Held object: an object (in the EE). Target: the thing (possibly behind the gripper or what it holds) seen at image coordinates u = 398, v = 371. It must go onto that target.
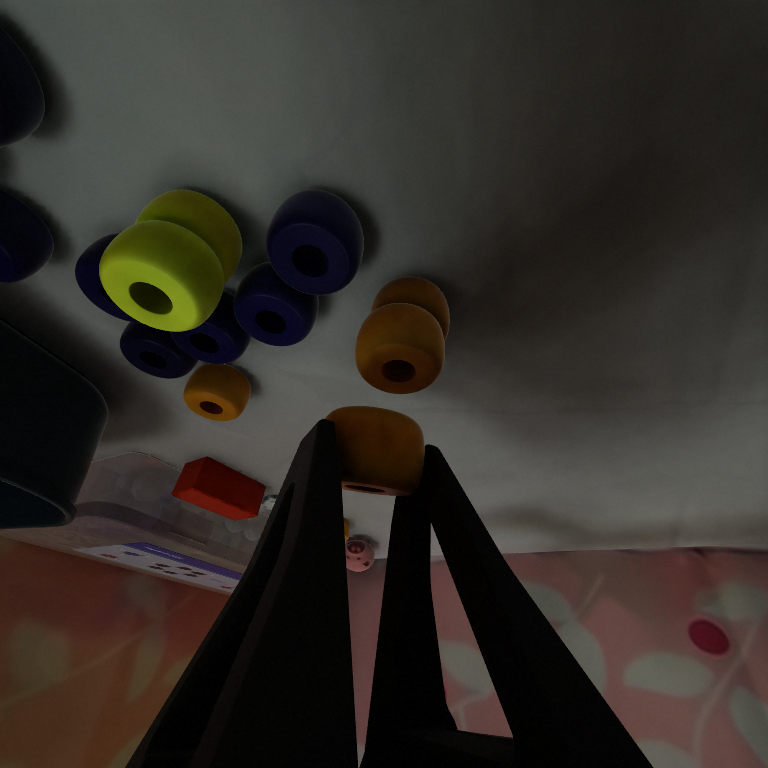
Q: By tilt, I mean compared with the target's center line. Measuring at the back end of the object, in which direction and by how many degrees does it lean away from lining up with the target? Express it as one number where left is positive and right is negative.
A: +2.2°
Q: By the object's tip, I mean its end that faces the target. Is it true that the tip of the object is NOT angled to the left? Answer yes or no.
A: yes
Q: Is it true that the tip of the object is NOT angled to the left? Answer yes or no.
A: yes
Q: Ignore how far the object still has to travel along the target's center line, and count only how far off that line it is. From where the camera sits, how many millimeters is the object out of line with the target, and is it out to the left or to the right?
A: 5.6 mm, to the left
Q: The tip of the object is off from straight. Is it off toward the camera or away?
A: toward
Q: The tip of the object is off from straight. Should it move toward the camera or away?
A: away
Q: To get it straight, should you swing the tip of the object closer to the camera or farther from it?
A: farther
